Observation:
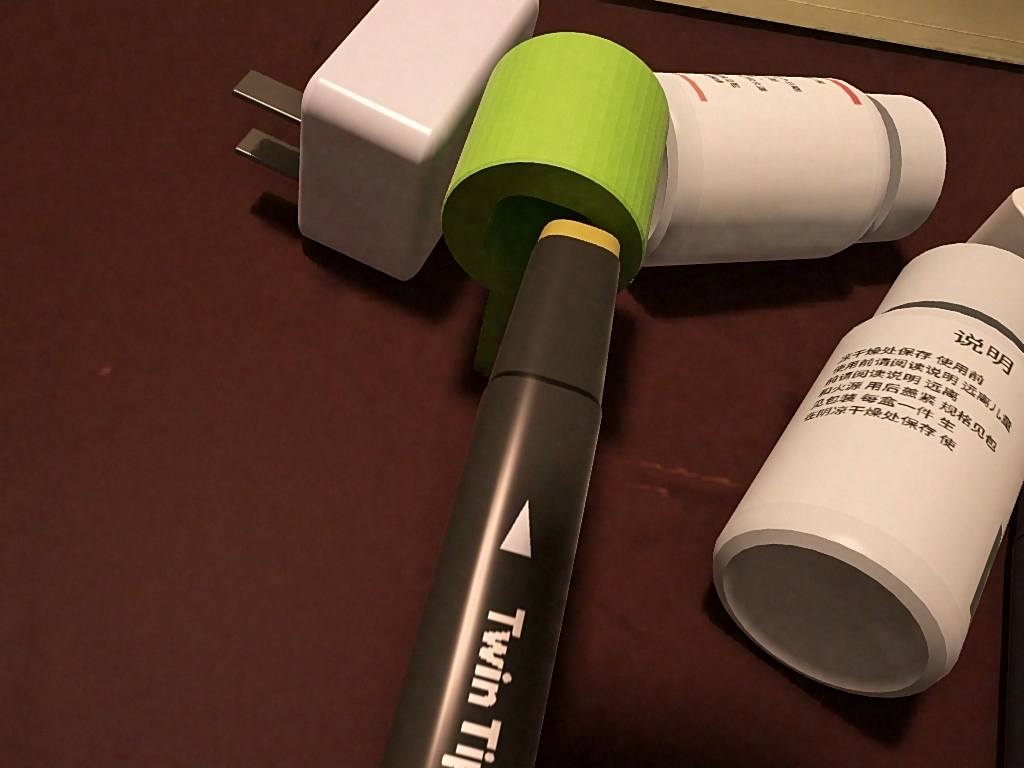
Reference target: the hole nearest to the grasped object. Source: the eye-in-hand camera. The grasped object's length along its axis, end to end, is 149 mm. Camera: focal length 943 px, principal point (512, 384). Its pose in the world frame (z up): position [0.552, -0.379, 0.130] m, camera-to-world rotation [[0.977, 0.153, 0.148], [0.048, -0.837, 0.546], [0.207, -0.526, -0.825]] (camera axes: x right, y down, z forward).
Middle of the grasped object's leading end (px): (578, 245)
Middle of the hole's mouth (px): (540, 241)
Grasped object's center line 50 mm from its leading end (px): (495, 598)
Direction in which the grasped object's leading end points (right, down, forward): [0.22, -0.85, 0.47]
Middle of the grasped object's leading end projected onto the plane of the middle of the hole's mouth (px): (580, 235)
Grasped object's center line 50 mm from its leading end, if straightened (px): (495, 582)
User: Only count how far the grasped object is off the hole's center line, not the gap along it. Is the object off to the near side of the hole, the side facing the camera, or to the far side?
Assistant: near
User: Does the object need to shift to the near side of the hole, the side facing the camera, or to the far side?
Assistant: far
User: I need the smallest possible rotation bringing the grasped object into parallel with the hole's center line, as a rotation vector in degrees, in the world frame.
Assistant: [-6, 1, -1]
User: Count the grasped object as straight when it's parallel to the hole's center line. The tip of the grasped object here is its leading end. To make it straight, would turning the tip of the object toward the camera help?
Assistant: No
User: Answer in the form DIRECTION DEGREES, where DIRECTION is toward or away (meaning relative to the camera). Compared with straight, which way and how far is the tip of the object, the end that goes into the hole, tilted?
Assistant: toward 6
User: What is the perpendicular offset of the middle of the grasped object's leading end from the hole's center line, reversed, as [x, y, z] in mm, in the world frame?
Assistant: [-4.8, 0.8, -3.6]
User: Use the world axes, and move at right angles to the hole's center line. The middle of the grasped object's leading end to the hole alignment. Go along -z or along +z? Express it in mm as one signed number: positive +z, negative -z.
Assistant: -4
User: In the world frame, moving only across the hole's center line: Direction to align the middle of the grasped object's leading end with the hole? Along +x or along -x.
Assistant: -x
